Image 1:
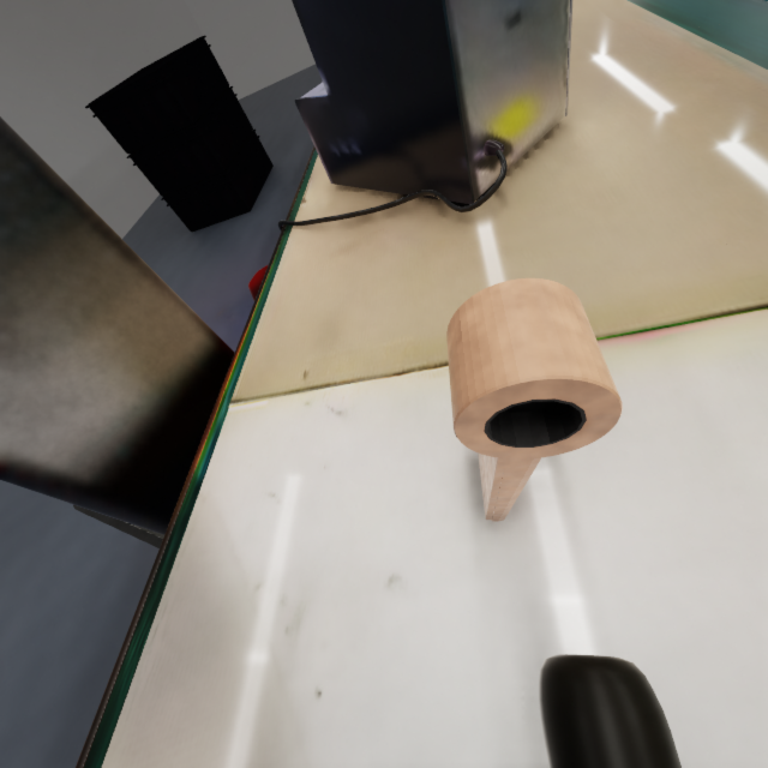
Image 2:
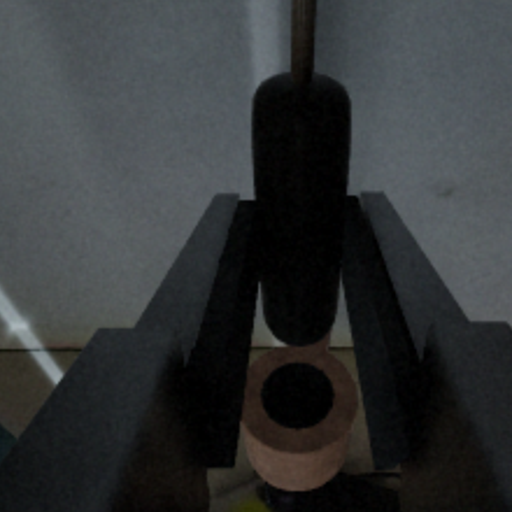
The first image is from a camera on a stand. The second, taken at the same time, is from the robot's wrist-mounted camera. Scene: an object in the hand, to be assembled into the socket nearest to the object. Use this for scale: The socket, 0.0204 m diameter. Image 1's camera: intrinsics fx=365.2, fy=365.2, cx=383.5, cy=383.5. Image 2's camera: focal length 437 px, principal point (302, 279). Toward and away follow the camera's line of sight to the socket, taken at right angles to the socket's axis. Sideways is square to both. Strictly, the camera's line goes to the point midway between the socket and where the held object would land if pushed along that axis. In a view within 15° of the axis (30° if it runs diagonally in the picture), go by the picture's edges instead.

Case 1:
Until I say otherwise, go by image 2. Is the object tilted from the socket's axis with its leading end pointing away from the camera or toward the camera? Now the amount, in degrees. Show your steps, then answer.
Leading end at (299, 325)
50 mm back along its center line: (301, 109)
If it were straight, that would be at (302, 104)
The difference has a component of 4.9 px toward the camera
At about 3.38 px/mm, that's 4.9 / 3.38 = 1.4 mm
Its rear end leans asin(1.4 / 50) = 2° that way, so its leading end points away from the camera
Answer: away, 2°
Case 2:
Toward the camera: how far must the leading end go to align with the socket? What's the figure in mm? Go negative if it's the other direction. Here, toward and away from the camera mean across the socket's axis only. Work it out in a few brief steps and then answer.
Image 2: leading end at (299, 325), socket at (297, 393)
Image 1: leading end at (587, 656), socket at (533, 425)
Let g be the gap along the axis, d the offset away from image 2's camera, and s the offset to the right in image 2
s ≈ 0.4 mm
In image 2 it looks 14.7 mm out along the axis: 0.48 g + 0.88 d = 14.7
In image 1 it looks 34.8 mm out along the axis: 0.88 g + 0.48 d - 0.04 s = 34.8
Solving: g = 43.3 mm, d = -6.9 mm
Answer: -6.9
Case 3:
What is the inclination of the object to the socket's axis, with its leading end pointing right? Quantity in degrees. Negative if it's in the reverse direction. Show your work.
Leading end at (299, 325)
50 mm back along its center line: (301, 109)
If it were straight, that would be at (302, 104)
The difference has a component of 0.6 px left
At about 7.33 px/mm, that's 0.6 / 7.33 = 0.1 mm
Its rear end leans asin(0.1 / 50) = 0° that way
Answer: 0
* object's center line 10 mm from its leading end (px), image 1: (608, 750)
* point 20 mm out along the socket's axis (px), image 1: (552, 512)
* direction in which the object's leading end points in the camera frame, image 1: [0.06, -0.78, 0.62]
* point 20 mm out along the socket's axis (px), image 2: (297, 357)
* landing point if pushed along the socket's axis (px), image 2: (298, 414)
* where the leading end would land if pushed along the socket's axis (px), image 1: (531, 411)
